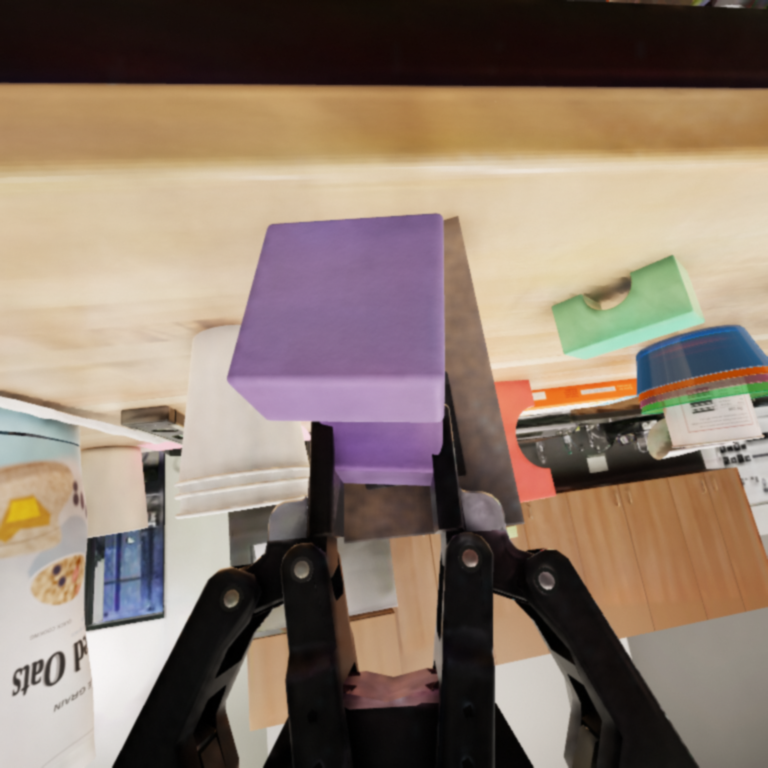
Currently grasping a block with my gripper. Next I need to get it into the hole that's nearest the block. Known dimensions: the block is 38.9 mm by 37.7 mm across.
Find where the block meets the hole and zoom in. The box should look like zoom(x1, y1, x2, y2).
zoom(150, 240, 570, 660)
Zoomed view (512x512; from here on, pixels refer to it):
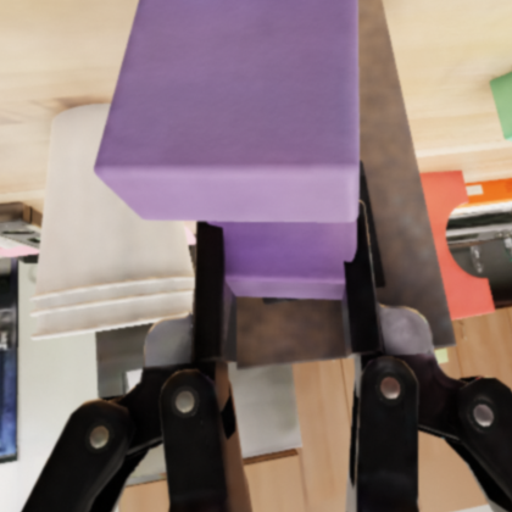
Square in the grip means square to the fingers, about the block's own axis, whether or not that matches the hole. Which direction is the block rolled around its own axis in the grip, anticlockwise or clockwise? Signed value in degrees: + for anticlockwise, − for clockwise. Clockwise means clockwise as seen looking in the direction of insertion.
-6
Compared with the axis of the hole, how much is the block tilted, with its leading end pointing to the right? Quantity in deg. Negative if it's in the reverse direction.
-8
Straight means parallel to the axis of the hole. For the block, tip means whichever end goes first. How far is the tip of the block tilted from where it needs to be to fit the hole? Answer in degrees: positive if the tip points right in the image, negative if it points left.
-8°
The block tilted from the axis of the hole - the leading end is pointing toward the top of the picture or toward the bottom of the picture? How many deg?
down, 15 degrees
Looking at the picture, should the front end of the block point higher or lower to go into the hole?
higher
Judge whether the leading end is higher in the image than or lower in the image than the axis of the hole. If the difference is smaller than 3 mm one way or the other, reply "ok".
ok
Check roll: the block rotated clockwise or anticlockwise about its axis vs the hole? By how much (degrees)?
clockwise, 9 degrees
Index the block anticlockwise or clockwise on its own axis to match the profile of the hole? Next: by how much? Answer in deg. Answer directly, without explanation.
anticlockwise, 9 degrees
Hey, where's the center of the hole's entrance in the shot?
(312, 232)
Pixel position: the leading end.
(291, 231)
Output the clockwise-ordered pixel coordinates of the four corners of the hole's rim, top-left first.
(247, 182), (362, 158), (386, 287), (263, 305)
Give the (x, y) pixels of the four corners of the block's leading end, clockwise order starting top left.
(235, 172), (356, 171), (357, 301), (220, 297)
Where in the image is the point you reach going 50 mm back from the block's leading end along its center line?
(261, 143)
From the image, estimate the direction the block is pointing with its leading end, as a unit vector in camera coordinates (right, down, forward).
[0.13, 0.45, 0.88]
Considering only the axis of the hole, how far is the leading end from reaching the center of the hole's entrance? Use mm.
Unclear when looking along the axis: roughly 11 to 27 mm. A side view would help.
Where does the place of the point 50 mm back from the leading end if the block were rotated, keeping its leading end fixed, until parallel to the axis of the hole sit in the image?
(221, 210)
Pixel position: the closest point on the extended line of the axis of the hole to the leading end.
(300, 227)
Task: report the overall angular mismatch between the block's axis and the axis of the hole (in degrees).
18 degrees
